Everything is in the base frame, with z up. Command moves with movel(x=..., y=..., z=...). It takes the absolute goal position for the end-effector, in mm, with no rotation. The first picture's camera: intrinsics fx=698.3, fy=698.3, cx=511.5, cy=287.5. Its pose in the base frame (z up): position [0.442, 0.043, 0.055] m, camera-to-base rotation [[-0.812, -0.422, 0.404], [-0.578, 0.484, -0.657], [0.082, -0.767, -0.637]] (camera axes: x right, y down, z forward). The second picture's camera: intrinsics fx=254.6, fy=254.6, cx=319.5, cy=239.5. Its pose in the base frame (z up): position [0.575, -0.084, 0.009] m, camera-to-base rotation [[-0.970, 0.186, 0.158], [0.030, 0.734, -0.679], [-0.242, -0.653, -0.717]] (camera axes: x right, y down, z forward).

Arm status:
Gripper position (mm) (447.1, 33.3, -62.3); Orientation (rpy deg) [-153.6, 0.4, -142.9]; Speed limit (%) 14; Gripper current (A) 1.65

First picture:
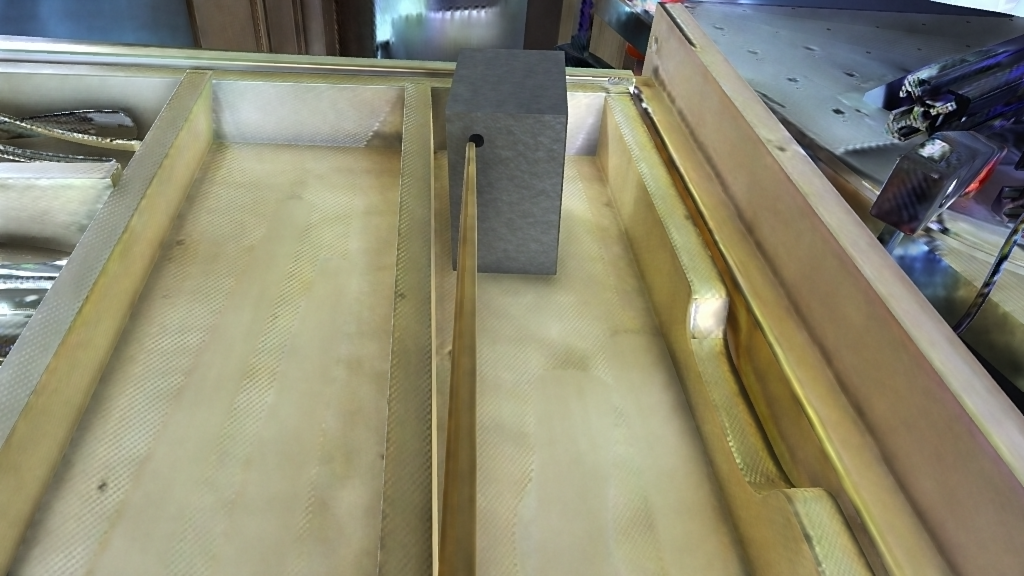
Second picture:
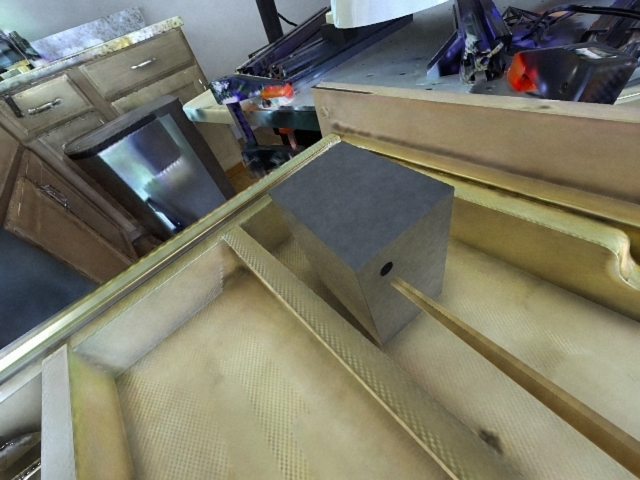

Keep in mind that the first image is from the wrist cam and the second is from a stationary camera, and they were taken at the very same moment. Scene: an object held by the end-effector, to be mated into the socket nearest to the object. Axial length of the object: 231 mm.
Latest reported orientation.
[-153.6, 0.4, -142.9]
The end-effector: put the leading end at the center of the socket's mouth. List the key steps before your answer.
Now at (447.1, 33.3, -62.3)
Move by (1.1, -4.5, -0.3)
x: 447.1 + 1.1 = 448.2
y: 33.3 - 4.5 = 28.8
z: -62.3 - 0.3 = -62.6
=> movel(x=448.2, y=28.8, z=-62.6)
